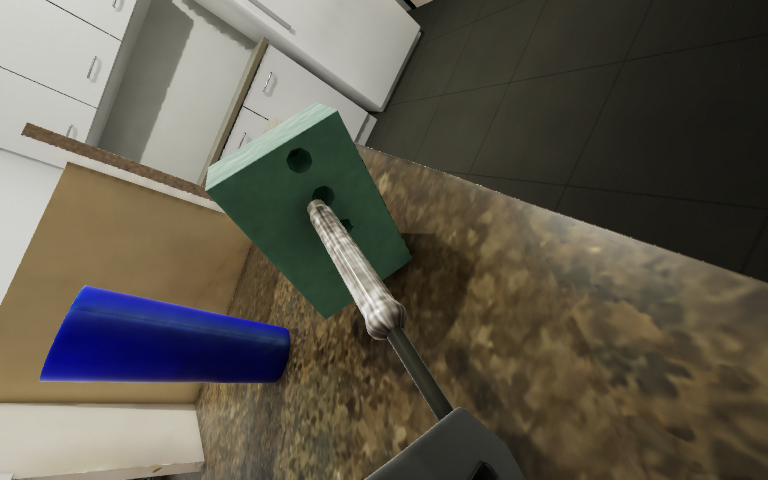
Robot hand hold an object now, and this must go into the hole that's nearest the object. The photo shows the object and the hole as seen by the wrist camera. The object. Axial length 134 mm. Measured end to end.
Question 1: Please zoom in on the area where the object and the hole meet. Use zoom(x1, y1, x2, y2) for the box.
zoom(240, 150, 350, 260)
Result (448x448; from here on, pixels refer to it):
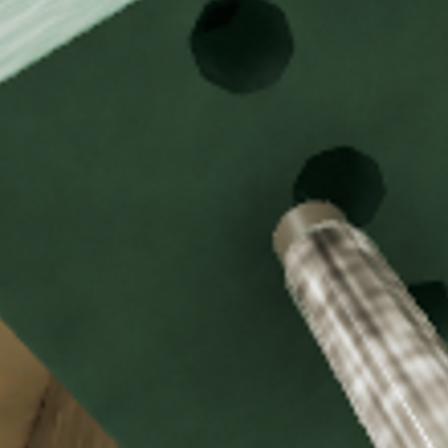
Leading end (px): [307, 229]
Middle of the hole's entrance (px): [339, 191]
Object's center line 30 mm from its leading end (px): [409, 392]
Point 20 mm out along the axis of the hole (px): [387, 253]
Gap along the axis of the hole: 11.2 mm
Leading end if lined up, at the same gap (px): [365, 224]
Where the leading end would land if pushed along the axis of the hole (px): [285, 195]
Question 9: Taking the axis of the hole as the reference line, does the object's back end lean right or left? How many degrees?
Right, 4°
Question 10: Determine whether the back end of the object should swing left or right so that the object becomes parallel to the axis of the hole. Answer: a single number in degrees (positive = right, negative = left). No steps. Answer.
-4
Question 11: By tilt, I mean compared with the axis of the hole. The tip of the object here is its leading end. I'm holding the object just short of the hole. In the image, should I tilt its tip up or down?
Down
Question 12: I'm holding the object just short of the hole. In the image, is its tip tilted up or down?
Up
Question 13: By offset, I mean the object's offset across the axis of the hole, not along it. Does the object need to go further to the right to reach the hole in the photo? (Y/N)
Y
